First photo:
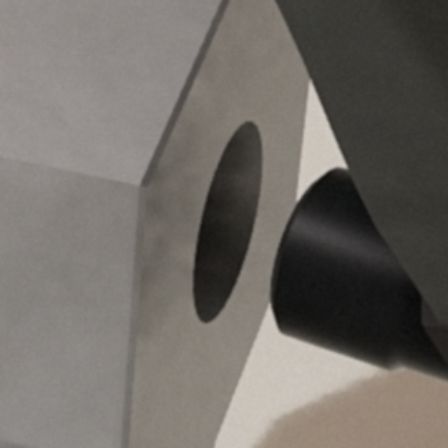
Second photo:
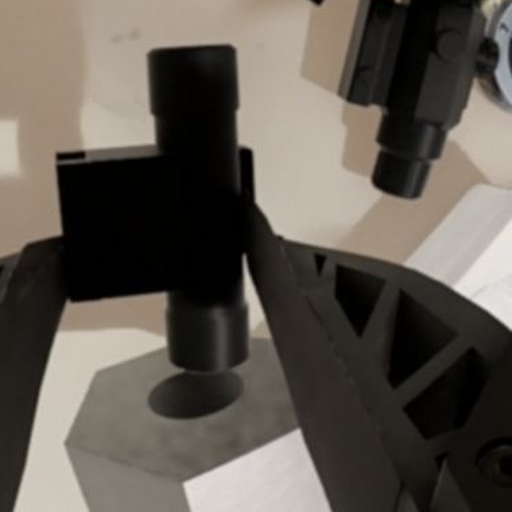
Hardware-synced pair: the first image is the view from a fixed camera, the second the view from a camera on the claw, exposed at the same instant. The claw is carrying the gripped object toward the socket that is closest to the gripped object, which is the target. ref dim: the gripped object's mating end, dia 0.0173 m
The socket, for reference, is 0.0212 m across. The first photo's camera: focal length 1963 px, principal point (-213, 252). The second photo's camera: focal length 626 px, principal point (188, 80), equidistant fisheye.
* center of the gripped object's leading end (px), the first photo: (304, 249)
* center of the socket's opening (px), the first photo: (228, 222)
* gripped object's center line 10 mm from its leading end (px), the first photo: (402, 279)
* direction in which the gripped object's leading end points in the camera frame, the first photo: [-0.79, -0.29, 0.54]
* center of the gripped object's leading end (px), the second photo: (209, 357)
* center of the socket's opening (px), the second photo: (195, 392)
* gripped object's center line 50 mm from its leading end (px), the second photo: (195, 119)
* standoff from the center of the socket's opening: 9 mm
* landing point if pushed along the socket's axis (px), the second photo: (217, 392)
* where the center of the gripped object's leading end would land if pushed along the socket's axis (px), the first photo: (214, 229)
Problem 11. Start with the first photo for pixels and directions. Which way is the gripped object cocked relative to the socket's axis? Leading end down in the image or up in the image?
up
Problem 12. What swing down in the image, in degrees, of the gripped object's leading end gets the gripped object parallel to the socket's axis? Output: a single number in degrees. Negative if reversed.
4.9
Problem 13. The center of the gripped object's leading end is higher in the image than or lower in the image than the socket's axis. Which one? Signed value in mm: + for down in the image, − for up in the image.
1
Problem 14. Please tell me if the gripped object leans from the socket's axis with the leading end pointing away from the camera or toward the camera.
away
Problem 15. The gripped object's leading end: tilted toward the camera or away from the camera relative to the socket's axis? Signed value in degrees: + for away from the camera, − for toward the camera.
6.1
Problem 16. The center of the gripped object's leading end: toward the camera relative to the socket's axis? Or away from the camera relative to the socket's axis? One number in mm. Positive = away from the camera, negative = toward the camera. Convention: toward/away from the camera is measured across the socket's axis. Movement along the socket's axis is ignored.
-5
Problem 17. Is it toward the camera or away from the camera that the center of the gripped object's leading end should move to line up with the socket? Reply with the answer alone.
away
